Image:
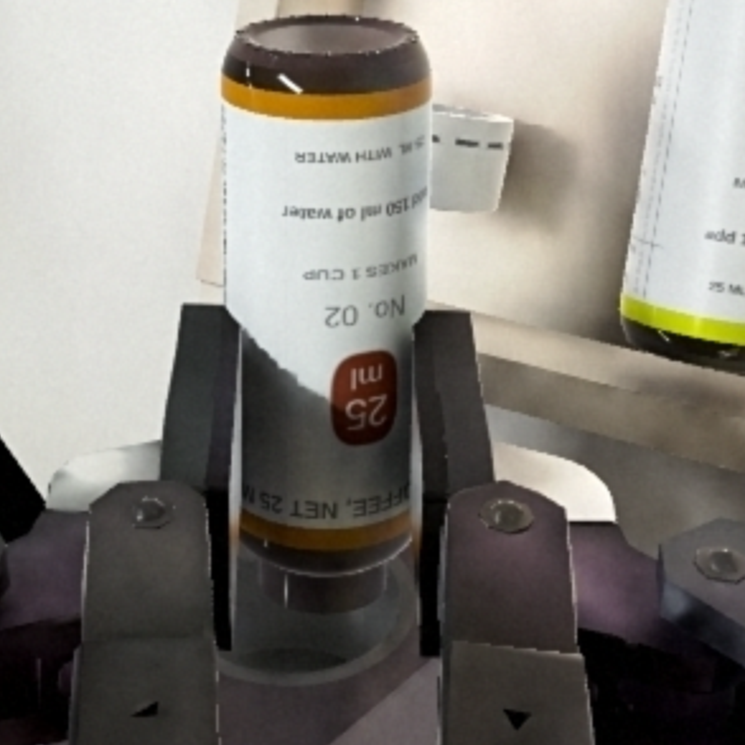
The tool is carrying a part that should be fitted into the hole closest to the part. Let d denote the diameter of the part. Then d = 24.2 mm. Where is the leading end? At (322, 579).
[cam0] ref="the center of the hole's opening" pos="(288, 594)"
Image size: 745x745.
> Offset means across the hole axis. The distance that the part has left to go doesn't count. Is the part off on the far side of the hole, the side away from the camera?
No
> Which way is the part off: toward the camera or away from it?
Toward the camera, 1.9 mm.
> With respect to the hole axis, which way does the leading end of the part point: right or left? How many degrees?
Left, 1 degree
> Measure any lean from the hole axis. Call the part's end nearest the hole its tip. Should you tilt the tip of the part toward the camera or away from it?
away
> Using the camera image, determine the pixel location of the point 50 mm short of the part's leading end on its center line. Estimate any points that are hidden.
(325, 200)
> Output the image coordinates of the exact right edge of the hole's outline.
(400, 595)
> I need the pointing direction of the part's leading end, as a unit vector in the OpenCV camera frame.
[0.01, 0.95, 0.30]
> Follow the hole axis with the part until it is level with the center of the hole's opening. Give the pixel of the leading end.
(322, 605)
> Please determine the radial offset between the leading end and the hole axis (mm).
4.7 mm
